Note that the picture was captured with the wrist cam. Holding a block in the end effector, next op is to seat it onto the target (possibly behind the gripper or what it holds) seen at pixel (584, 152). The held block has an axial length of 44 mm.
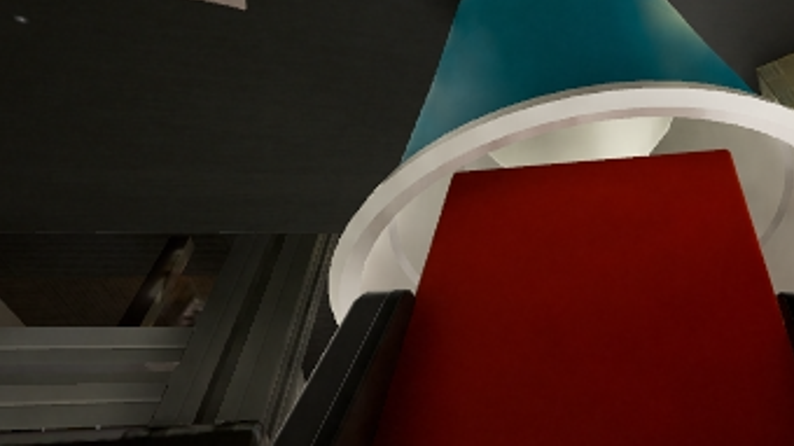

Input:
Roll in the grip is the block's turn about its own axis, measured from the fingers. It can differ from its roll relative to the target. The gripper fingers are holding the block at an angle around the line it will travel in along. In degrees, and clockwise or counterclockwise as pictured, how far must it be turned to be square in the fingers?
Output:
6.3 degrees, clockwise

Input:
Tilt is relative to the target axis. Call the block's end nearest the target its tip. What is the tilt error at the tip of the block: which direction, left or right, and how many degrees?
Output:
Right, 8.9°

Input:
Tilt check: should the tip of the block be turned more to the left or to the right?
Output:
left

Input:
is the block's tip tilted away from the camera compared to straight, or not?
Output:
yes

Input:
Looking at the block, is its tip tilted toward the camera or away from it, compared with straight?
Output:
away

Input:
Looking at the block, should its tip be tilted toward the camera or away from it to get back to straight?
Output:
toward

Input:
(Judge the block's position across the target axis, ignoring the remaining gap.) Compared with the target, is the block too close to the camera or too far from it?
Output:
Too close
